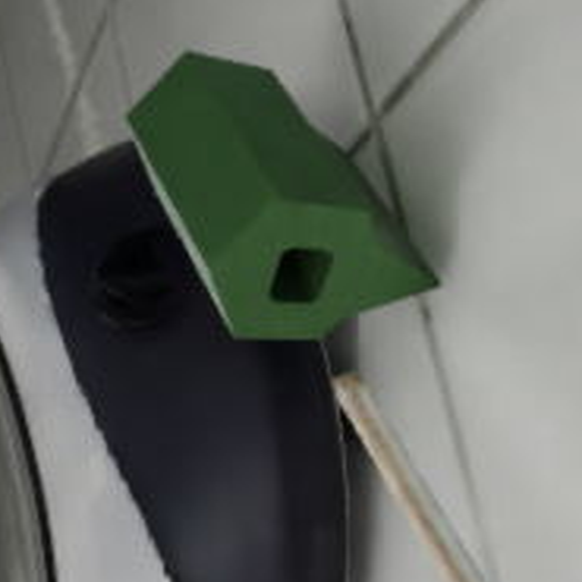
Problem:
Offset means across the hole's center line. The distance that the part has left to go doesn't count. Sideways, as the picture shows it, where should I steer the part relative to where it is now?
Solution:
Further right

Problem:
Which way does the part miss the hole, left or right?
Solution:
left

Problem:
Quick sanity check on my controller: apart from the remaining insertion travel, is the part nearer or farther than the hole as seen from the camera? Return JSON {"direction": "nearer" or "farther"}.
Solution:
{"direction": "nearer"}

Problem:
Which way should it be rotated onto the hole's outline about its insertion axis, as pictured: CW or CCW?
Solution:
CW
